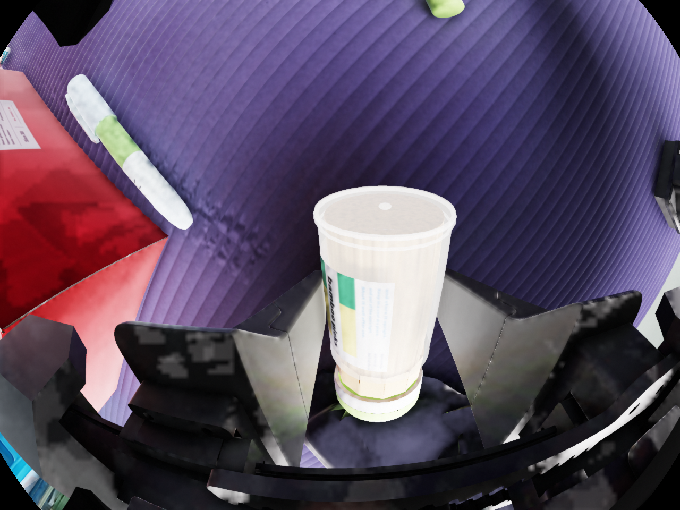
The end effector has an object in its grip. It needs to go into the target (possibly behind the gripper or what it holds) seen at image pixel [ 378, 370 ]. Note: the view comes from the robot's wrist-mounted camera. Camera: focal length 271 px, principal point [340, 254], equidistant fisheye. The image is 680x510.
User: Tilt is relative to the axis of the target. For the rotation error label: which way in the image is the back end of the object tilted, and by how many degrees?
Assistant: Right, 1.5°
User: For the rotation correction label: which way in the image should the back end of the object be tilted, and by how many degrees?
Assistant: Left, 1.5°
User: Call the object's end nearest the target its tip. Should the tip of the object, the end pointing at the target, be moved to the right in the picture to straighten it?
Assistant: Yes
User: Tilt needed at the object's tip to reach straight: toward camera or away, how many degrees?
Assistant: Toward, 11.6°
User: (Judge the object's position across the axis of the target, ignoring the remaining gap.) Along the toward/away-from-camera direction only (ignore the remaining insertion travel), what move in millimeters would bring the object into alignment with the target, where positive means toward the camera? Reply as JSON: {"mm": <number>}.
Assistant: {"mm": -5.3}
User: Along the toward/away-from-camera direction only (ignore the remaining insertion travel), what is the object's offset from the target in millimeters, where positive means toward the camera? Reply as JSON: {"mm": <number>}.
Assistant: {"mm": 5.3}
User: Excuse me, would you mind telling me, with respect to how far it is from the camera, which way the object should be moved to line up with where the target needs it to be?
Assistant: Farther from the camera
